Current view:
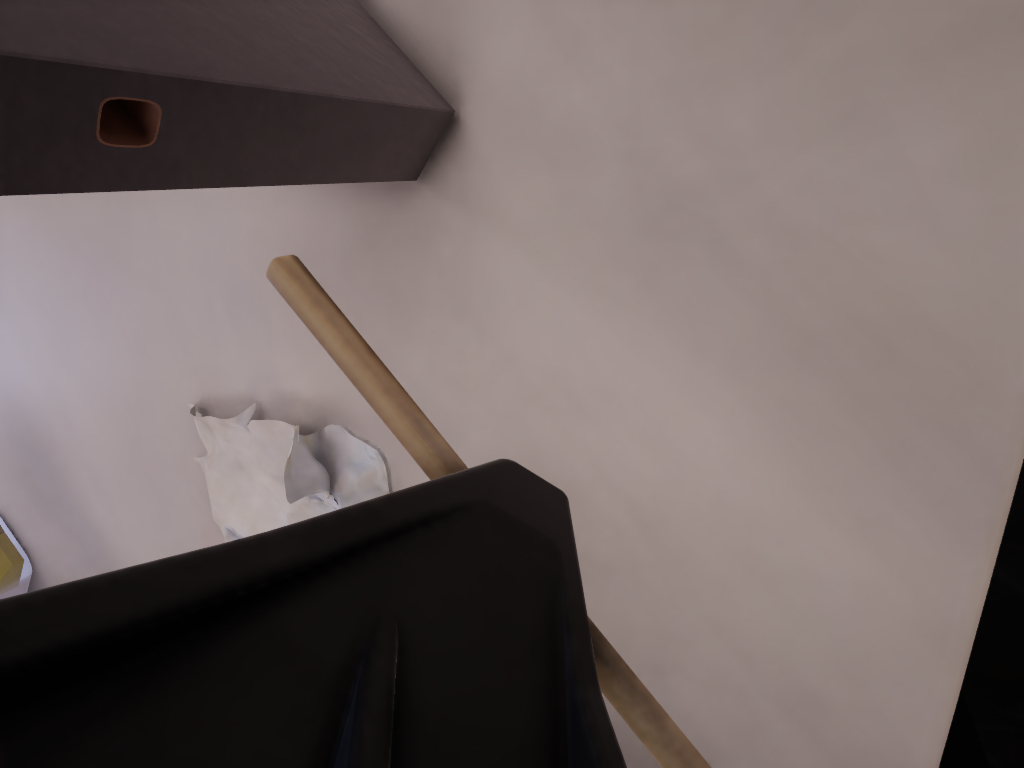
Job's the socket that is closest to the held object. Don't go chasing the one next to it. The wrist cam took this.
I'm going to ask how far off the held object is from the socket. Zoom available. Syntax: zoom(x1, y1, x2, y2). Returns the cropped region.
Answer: zoom(10, 20, 450, 460)
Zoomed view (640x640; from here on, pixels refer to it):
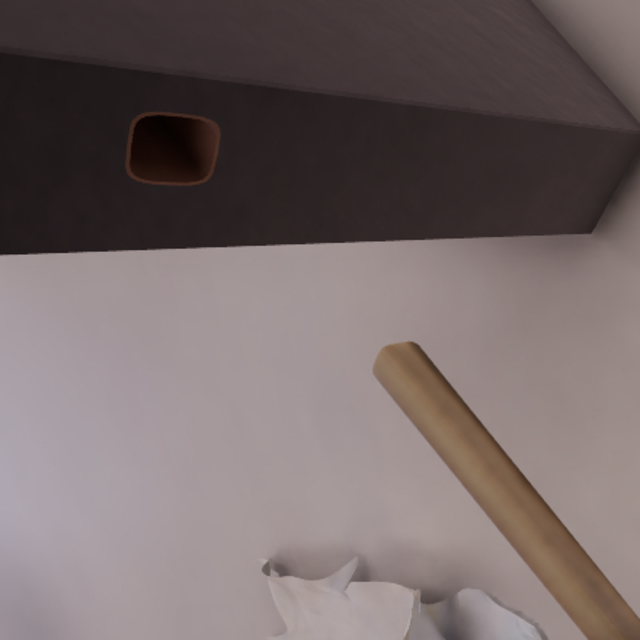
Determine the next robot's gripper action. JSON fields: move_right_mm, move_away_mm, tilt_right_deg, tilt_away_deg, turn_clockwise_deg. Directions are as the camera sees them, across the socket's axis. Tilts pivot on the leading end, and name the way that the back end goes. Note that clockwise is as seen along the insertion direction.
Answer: {"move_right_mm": -4.1, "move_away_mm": 0.2, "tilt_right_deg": 0, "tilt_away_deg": -2, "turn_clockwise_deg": 0}
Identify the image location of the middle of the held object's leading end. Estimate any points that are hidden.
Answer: (393,356)
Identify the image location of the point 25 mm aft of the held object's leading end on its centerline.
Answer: (555,556)
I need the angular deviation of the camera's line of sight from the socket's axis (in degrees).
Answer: 44.1 degrees
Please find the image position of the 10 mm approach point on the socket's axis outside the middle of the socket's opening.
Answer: (231,222)
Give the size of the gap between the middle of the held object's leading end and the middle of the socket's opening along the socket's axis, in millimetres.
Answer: 31 mm
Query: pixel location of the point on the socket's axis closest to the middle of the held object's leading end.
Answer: (356,381)
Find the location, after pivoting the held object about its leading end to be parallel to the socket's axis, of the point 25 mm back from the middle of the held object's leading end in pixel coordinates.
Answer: (553,556)
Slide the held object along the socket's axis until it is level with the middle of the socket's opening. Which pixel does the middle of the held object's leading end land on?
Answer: (210,129)
